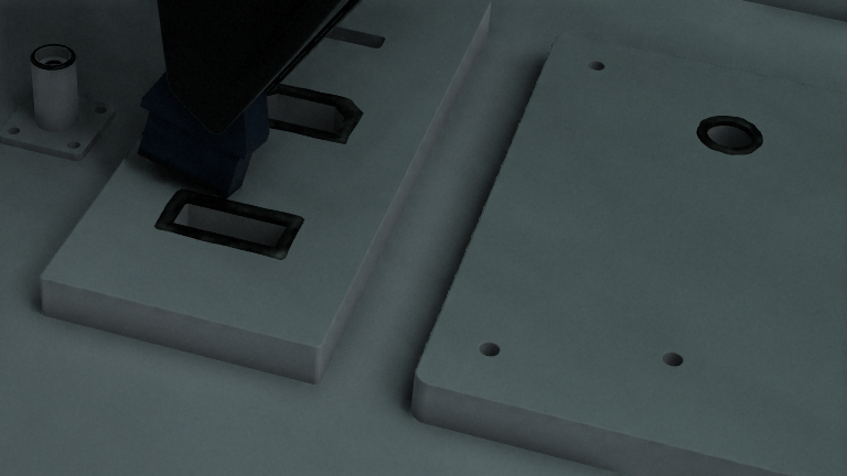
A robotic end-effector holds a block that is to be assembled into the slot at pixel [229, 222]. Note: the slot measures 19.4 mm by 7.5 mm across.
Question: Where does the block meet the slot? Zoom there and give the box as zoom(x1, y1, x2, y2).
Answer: zoom(50, 50, 360, 360)
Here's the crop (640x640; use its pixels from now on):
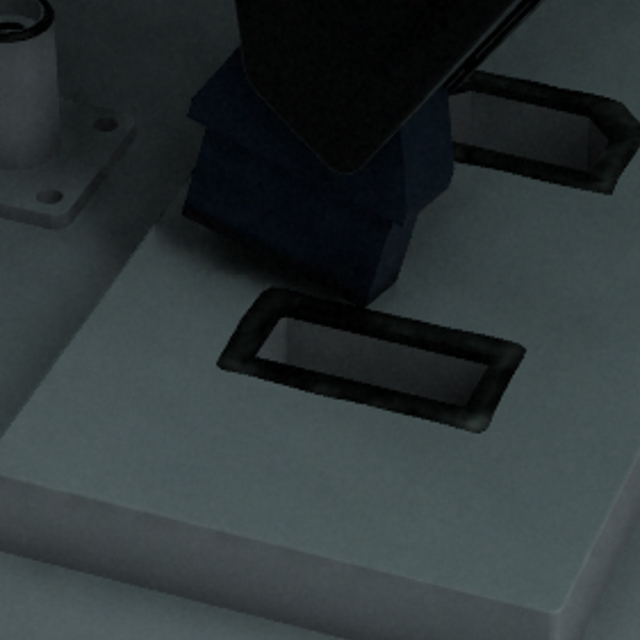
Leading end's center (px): (289, 247)
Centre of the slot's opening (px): (371, 355)
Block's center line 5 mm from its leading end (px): (304, 200)
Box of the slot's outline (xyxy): [247, 305, 494, 407]
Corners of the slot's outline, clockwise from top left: (281, 305), (494, 355), (465, 407), (247, 355)
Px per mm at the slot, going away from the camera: 7.3
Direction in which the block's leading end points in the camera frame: [-0.32, 0.80, 0.51]
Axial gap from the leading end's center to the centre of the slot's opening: 3.2 mm
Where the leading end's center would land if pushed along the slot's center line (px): (289, 277)
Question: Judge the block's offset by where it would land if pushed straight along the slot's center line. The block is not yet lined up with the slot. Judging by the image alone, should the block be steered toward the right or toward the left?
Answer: Toward the right
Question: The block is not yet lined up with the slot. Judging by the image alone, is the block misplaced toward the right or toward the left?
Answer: Toward the left
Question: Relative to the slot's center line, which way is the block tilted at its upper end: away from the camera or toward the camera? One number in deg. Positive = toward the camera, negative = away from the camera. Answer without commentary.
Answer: -4
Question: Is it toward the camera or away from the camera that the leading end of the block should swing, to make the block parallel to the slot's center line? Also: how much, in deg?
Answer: Away, 4°
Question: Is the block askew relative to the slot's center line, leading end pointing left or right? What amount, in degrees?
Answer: Left, 15°
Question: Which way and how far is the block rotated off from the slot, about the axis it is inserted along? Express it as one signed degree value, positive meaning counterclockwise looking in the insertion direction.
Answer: -7°
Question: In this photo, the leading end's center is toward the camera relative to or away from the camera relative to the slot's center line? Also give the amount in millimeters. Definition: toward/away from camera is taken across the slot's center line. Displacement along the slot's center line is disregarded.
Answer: Away, 10.9 mm
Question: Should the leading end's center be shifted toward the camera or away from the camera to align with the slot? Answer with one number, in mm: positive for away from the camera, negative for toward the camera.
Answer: -10.9
